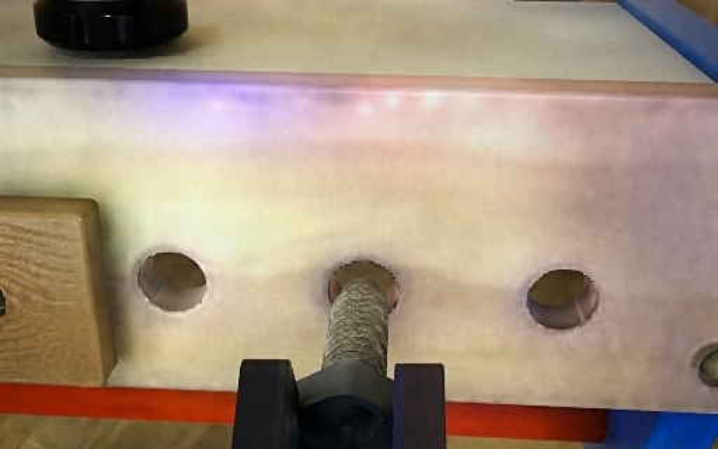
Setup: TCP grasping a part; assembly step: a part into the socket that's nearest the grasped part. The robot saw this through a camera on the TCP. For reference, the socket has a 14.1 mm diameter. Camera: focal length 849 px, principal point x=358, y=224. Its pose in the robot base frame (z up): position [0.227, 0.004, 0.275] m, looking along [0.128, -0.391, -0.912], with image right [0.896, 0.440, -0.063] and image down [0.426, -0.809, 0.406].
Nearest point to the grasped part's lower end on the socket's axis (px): x=363, y=296
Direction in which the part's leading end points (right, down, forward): [0.05, -0.37, 0.93]
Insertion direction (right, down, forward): [0.06, -0.41, 0.91]
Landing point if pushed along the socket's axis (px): x=362, y=290
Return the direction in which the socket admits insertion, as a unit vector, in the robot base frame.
[0.00, 0.00, -1.00]
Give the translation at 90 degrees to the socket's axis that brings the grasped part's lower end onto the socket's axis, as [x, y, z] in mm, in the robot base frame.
[0.4, -0.3, 0.0]
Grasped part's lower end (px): x=362, y=294
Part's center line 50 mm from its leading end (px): x=347, y=443
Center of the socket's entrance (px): x=363, y=292
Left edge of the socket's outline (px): x=329, y=287
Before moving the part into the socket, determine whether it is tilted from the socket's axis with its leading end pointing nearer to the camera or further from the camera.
Further
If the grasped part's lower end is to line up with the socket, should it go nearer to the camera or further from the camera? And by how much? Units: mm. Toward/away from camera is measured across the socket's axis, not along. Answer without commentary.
0 mm
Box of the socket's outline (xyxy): [329, 261, 397, 321]
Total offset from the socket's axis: 0 mm
